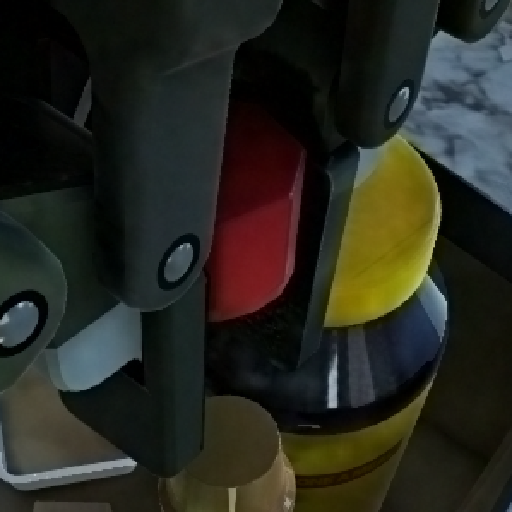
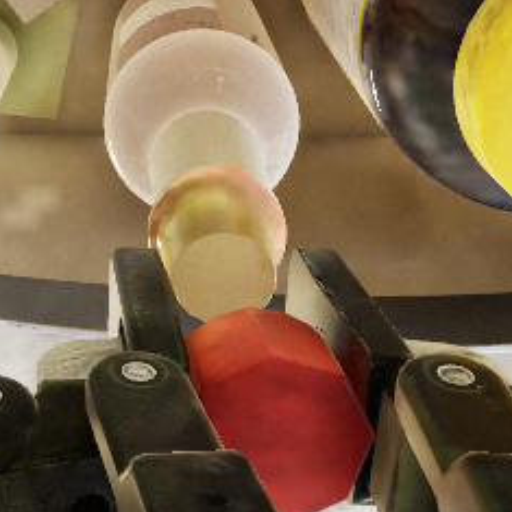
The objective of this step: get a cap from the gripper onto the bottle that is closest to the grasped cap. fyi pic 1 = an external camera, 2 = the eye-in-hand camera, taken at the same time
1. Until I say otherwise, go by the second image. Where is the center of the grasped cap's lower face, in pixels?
[251, 387]
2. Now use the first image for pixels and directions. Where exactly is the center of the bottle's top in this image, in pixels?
[227, 439]
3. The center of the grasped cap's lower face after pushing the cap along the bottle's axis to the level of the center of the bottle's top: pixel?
[208, 421]
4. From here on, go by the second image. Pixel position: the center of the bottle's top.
[223, 279]
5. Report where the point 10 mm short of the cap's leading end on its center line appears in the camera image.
[268, 424]
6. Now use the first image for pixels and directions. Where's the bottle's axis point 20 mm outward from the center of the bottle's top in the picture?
[227, 375]
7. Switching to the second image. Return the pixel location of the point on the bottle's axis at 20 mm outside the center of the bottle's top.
[232, 336]
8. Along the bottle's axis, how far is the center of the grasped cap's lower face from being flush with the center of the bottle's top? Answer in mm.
42.0 mm
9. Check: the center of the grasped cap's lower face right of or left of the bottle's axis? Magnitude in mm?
Right, 1.6 mm
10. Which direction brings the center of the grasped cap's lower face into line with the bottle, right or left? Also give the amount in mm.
Left, 1.6 mm
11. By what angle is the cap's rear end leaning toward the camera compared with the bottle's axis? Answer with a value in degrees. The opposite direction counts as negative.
3
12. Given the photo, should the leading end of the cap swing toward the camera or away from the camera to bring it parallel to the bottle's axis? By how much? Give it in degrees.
Toward, 3°
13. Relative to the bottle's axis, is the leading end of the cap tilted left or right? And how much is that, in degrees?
Left, 8°
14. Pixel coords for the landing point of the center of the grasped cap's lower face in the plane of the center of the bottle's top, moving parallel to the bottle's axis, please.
[229, 254]
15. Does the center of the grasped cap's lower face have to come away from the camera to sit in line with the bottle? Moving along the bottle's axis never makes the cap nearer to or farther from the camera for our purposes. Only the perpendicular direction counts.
Yes
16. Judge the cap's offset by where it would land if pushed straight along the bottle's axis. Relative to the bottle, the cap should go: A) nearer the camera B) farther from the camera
B
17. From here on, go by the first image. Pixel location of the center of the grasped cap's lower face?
[200, 254]
